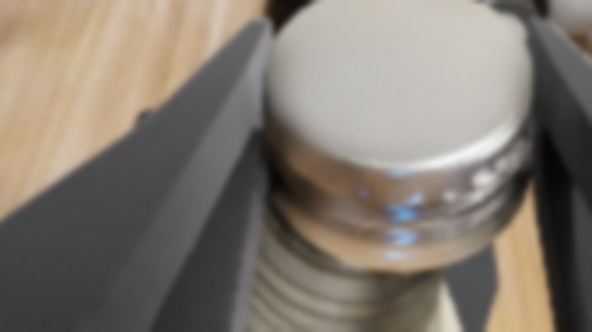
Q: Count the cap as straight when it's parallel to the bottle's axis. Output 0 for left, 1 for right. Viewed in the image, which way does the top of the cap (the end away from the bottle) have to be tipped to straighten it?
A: 1
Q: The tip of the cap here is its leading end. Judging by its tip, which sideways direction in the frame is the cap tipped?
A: Right
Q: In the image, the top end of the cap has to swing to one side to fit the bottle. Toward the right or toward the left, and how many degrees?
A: Toward the right, 14°
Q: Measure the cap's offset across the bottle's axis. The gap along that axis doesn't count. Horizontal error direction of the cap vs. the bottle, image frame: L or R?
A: R
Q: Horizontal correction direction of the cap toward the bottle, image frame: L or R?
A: L
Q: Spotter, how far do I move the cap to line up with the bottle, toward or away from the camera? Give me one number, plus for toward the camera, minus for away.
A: -2.8 mm
